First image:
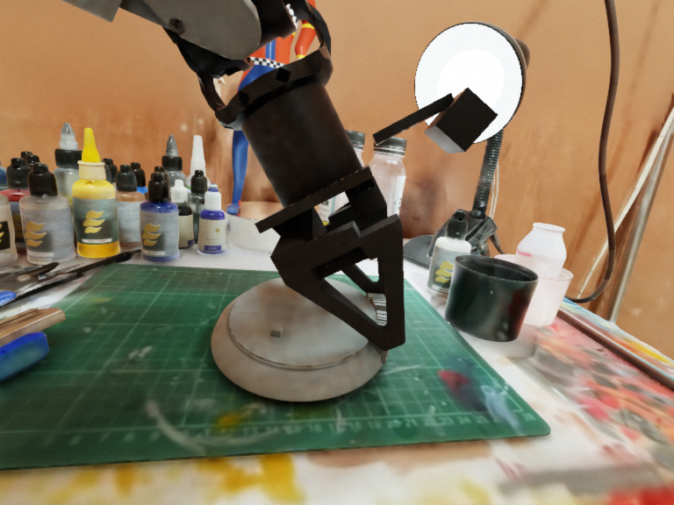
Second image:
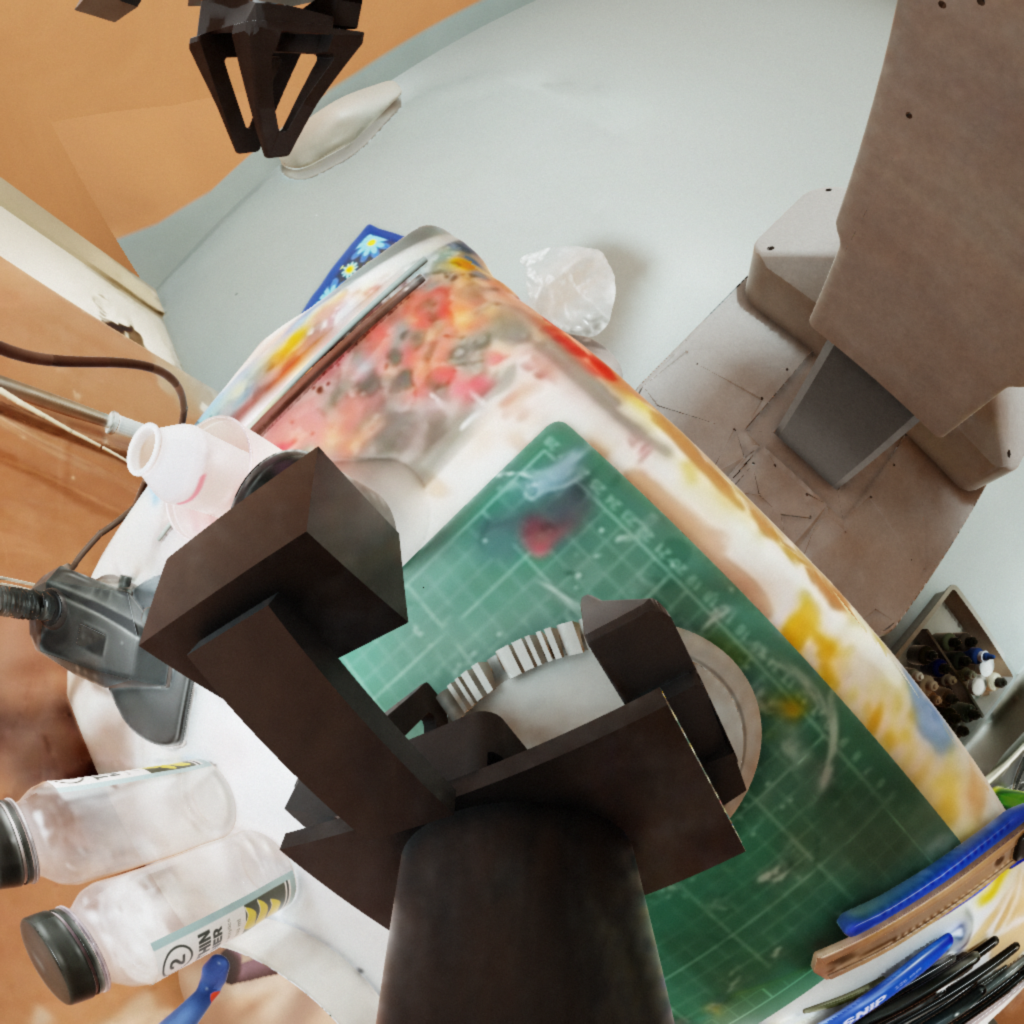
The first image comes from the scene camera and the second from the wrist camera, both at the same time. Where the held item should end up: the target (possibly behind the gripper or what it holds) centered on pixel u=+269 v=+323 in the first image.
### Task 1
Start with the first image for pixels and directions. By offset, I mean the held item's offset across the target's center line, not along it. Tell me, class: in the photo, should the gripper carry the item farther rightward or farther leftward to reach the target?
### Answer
It should carry it farther leftward.
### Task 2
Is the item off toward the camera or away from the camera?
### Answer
toward the camera
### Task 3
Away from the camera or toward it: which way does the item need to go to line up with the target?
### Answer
away
